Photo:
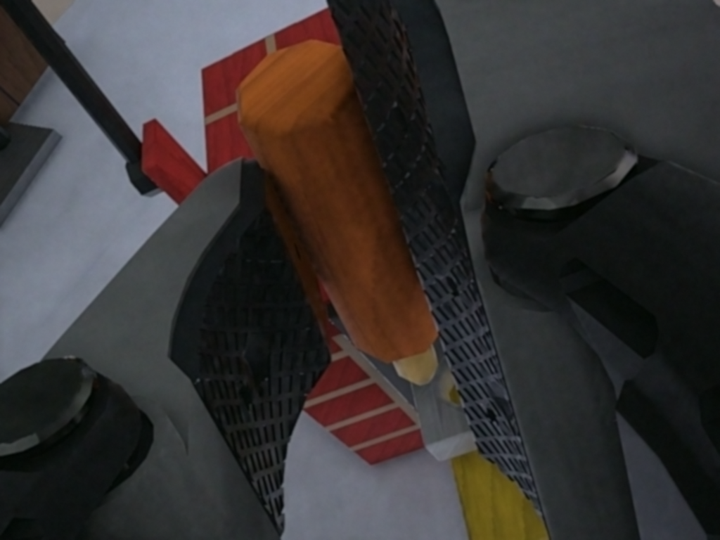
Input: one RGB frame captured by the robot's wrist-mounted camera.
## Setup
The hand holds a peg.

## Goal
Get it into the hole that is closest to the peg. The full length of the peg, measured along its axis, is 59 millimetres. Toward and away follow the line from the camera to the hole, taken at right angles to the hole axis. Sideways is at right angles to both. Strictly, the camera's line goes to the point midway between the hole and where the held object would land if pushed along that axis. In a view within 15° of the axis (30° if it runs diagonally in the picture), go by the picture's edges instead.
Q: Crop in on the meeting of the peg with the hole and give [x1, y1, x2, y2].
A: [280, 260, 530, 510]
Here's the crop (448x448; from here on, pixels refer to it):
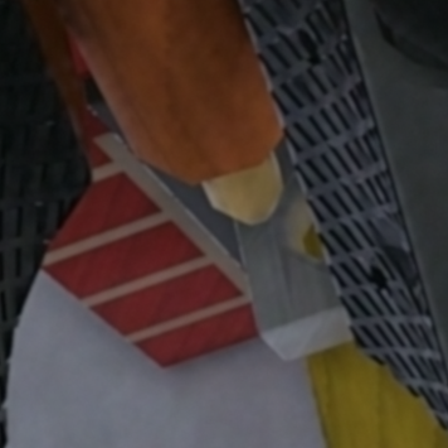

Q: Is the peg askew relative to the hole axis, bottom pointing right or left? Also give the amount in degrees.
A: left, 9°
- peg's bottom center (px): [255, 208]
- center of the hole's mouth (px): [322, 213]
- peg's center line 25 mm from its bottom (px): [182, 37]
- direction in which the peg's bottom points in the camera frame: [0.27, 0.59, 0.76]
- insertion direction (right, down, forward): [0.41, 0.50, 0.76]
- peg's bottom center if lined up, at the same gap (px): [299, 185]
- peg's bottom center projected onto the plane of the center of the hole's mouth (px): [279, 235]
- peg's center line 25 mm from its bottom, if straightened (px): [133, 68]
